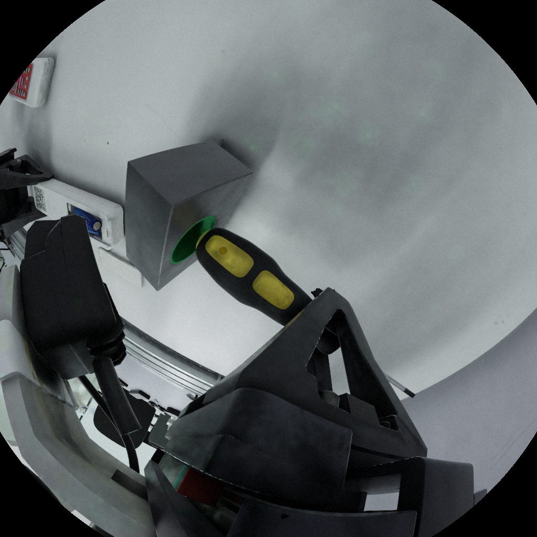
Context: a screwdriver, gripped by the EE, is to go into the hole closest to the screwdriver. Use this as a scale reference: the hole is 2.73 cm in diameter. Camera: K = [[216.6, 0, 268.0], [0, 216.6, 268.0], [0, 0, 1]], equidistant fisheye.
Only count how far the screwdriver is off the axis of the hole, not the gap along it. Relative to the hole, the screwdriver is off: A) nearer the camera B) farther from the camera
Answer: B
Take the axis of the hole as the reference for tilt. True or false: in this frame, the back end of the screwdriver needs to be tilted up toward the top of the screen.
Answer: False
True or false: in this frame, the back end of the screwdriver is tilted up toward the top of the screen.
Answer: True
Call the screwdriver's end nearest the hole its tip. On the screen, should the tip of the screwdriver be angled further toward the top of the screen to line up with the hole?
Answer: Yes
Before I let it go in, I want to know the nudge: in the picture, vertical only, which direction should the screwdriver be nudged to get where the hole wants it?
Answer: Down
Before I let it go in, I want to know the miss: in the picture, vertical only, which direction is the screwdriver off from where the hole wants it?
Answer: Up
